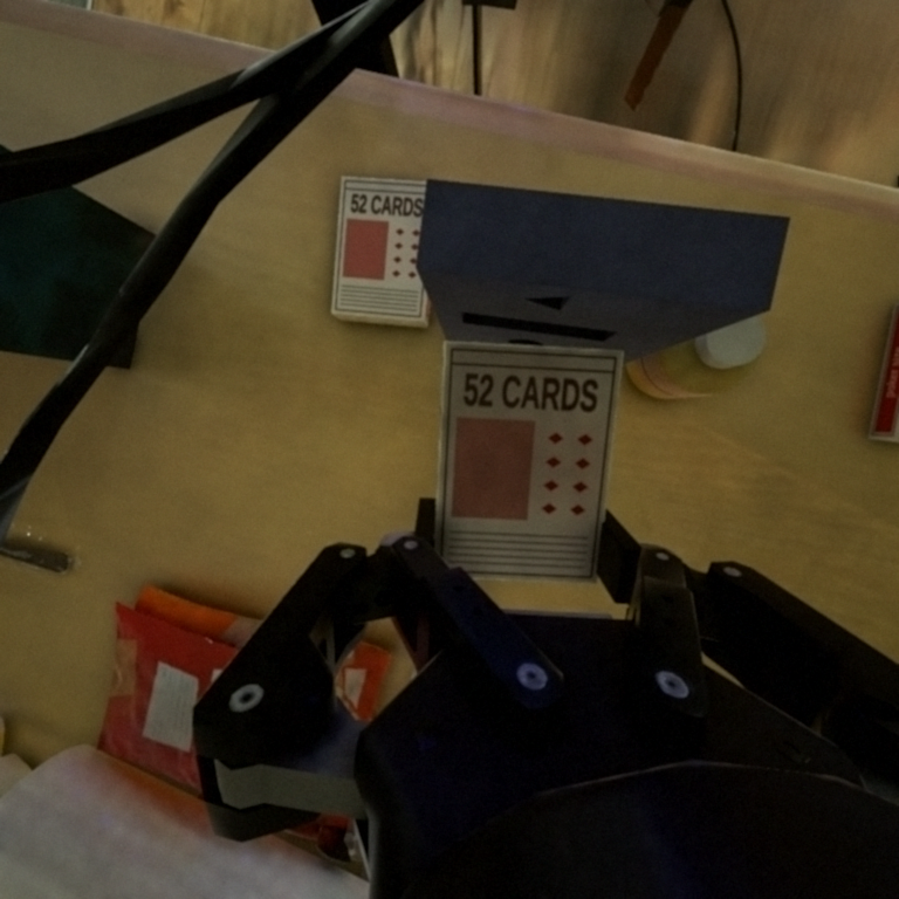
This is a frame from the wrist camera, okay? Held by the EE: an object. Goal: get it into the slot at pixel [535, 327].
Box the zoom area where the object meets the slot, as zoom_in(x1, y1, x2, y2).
zoom_in(270, 150, 800, 680)
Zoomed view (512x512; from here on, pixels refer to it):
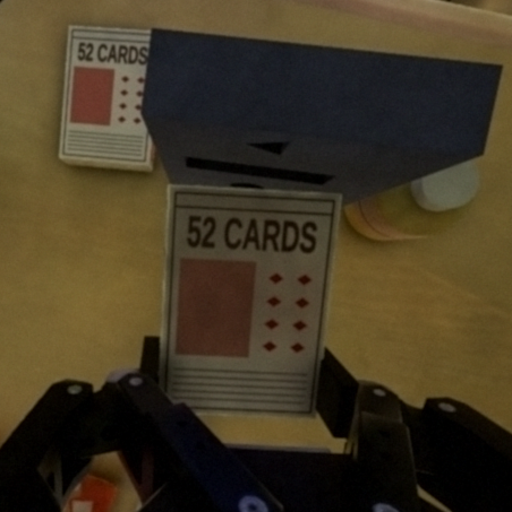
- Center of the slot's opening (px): [256, 171]
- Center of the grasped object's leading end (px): [250, 191]
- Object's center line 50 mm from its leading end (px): [240, 315]
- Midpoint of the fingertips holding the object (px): [230, 355]
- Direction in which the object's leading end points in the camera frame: [0.05, -0.99, -0.15]
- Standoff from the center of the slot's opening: 0.0146 m
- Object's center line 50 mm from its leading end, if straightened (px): [230, 315]
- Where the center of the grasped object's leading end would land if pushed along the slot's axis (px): [256, 153]

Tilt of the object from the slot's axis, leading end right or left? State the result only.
Left

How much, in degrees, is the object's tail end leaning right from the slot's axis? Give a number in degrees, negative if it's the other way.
5

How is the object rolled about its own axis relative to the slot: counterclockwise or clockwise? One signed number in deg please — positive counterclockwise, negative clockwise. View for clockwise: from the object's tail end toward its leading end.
-5

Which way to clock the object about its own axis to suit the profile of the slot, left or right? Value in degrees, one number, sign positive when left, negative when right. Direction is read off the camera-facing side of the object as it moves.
5

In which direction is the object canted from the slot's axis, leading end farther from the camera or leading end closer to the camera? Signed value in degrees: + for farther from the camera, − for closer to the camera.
-4

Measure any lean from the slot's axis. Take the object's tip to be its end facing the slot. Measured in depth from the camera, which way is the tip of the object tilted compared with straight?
Toward the camera

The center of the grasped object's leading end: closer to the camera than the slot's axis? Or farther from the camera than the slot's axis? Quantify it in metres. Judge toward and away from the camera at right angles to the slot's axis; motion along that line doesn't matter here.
Closer, 0.0276 m

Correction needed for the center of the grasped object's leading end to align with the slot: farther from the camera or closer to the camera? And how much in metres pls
Farther, 0.0276 m
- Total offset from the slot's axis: 0.0276 m
